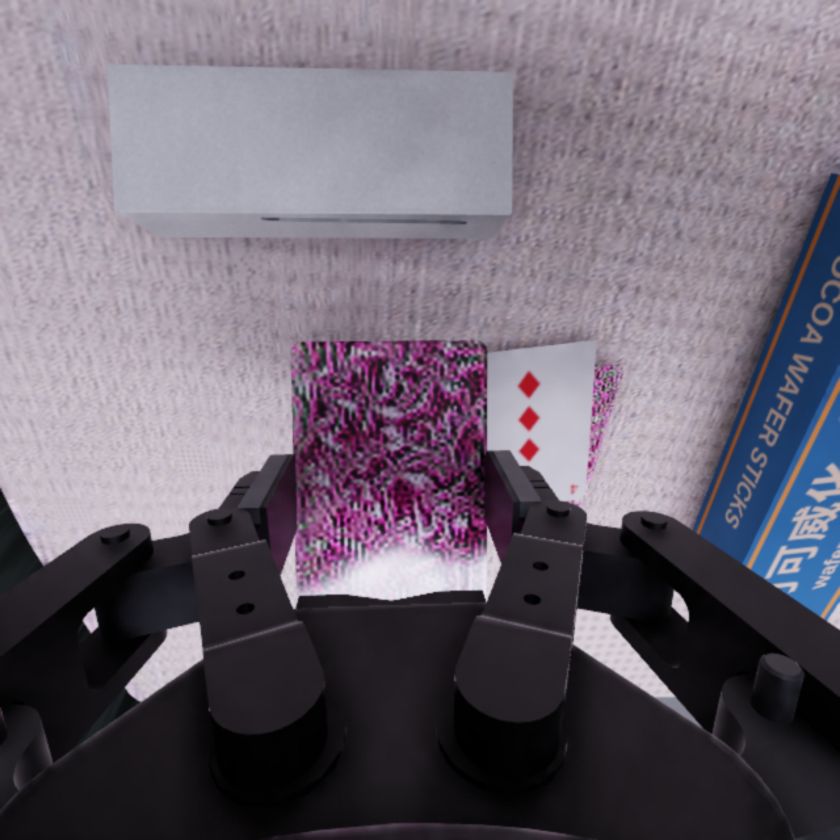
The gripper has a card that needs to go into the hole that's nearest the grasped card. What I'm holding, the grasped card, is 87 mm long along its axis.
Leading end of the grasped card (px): (390, 340)
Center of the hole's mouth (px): (365, 220)
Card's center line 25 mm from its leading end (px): (391, 426)
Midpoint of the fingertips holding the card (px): (392, 486)
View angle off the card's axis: 85°
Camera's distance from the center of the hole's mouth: 16.1 cm
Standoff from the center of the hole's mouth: 34.8 mm
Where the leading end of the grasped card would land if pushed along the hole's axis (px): (388, 217)
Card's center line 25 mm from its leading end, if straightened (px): (391, 426)
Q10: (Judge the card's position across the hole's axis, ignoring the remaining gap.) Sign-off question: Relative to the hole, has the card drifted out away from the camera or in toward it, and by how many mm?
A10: In toward the camera, 3.2 mm
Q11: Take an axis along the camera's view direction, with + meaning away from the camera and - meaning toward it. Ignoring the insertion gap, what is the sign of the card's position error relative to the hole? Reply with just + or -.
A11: -
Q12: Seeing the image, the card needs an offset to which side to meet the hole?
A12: The left
